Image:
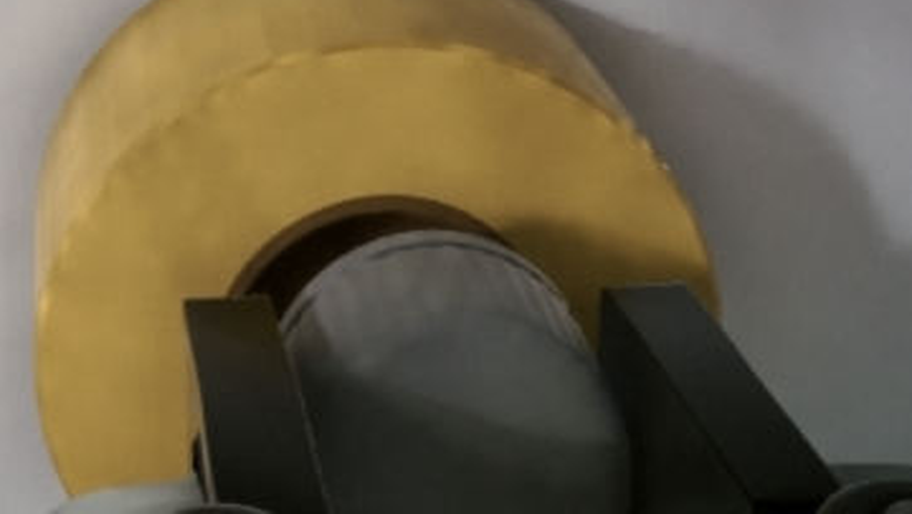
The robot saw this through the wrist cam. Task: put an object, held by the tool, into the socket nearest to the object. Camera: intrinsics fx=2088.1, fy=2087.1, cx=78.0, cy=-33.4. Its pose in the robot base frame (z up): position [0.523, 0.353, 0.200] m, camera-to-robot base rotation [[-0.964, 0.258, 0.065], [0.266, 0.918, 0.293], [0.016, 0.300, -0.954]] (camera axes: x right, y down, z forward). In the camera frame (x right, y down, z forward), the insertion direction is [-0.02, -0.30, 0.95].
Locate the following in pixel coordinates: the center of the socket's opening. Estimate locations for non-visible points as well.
[379, 366]

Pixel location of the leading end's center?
[423, 397]

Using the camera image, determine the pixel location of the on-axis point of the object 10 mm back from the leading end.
[444, 454]

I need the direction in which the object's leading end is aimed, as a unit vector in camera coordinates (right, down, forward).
[0.00, -0.24, 0.97]

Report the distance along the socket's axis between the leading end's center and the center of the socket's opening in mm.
15.2 mm

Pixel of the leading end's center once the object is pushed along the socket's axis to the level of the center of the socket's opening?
[394, 313]

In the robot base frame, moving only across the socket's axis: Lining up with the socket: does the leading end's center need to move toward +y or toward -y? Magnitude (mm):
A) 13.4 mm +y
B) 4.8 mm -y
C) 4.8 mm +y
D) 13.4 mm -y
C

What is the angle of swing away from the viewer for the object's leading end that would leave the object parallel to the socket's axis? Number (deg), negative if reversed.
-4

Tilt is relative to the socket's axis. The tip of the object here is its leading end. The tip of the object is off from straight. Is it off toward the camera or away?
away

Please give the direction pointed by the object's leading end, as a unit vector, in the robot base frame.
[0.00, 0.06, -1.00]

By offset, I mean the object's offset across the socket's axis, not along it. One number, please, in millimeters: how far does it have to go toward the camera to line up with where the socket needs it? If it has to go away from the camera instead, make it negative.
-4.7 mm

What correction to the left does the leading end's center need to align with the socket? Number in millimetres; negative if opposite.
2.8

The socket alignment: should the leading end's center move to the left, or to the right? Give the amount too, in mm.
2.8 mm left

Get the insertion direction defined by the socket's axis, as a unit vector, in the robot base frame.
[0.00, 0.00, -1.00]
